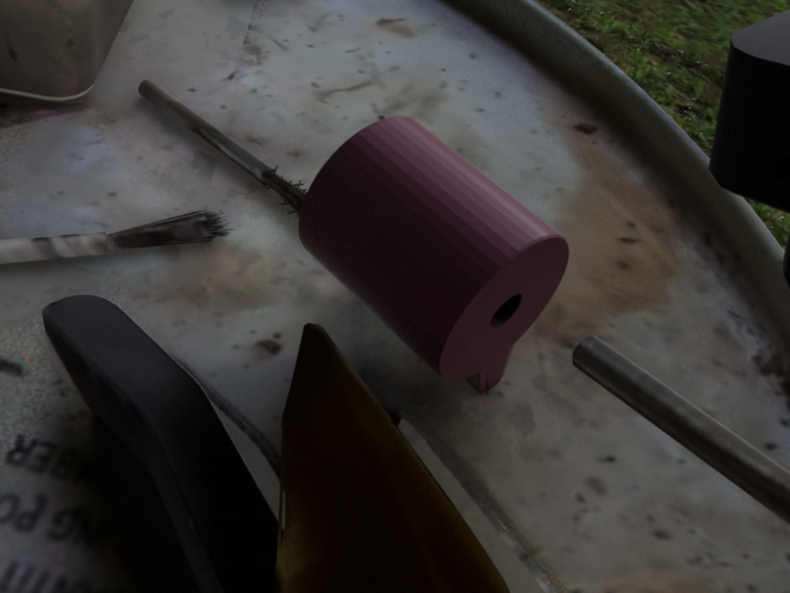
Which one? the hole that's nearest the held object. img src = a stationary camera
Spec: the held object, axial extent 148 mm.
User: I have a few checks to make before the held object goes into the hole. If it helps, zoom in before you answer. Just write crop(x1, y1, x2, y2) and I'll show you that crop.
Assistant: crop(400, 180, 730, 510)
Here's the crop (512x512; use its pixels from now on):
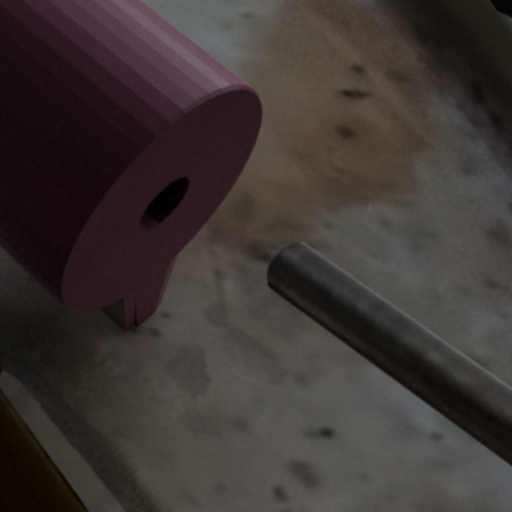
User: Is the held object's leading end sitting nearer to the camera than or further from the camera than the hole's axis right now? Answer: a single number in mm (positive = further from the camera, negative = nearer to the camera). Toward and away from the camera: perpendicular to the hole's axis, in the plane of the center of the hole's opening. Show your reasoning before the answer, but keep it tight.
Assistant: Leading end at (279, 259), hole at (164, 204)
Gap along the axis ≈ 19.5 mm
Pushed straight in, it lands at (173, 170)
Its miss has a component of 15.3 px nearer to the camera
Scale that way ≈ 2.43 px/mm
Offset = 15.3 / 2.43 = 6.3 mm
=> -6.3
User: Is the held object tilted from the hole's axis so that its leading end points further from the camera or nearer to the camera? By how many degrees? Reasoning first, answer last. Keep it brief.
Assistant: If it were straight, the held object would be seen about 75° from end-on
It's seen about 67° from end-on
Its rear end leans 75 - 67 = 8° nearer to the camera, so its leading end points further from the camera
=> further, 8 deg
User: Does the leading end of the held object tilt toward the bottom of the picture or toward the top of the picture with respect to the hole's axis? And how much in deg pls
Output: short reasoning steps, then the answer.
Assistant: Leading end at (279, 259)
30 mm back along its center line: (464, 401)
If it were straight, that would be at (461, 414)
The difference has a component of 11.0 px toward the top of the picture
At about 8.23 px/mm, that's 11.0 / 8.23 = 1.3 mm
Its rear end leans asin(1.3 / 30) = 2° that way, so its leading end points toward the bottom of the picture
=> down, 2 deg
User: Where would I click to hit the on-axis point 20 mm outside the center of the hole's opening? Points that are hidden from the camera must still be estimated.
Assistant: (269, 295)
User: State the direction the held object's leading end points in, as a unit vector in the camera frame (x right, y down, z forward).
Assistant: [-0.63, -0.54, 0.56]
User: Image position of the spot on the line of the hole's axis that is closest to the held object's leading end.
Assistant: (266, 292)
